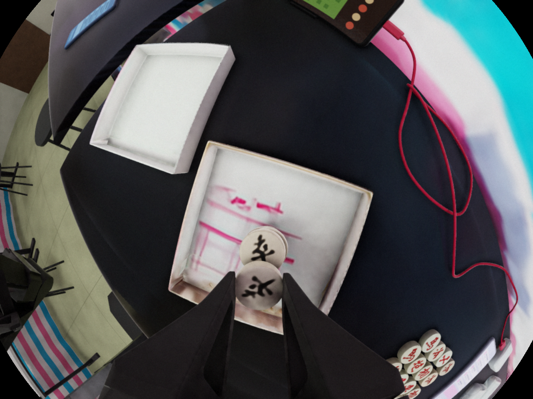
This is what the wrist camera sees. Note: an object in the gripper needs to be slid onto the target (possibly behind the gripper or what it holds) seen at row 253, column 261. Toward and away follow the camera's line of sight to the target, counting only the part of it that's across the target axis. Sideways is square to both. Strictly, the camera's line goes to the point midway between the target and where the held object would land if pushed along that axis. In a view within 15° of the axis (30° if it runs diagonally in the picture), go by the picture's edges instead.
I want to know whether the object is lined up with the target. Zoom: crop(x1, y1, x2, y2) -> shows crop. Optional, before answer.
crop(200, 230, 340, 370)
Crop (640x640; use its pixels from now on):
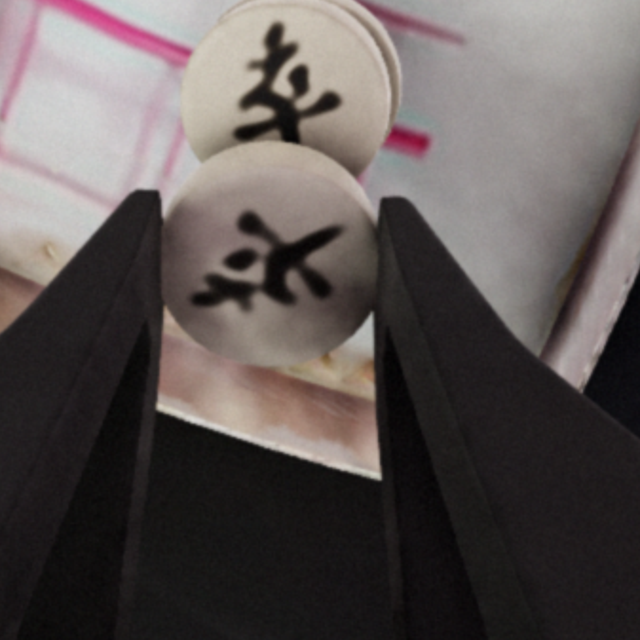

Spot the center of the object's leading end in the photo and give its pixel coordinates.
(270, 238)

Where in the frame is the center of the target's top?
(281, 108)

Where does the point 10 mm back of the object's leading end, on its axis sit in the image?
(269, 271)

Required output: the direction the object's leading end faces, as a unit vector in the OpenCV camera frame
[-0.01, 0.00, 1.00]

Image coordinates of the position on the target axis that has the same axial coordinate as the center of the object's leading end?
(278, 114)

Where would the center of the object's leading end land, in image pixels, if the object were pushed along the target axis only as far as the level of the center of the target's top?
(274, 229)

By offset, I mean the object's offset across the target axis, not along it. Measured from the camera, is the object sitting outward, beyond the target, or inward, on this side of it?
Outward

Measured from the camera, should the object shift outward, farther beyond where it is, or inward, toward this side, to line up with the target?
Inward

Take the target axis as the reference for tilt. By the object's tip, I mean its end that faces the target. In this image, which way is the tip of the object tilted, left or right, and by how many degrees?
Left, 6 degrees

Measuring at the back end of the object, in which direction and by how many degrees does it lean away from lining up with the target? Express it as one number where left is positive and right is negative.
-6°

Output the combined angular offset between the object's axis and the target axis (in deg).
6°
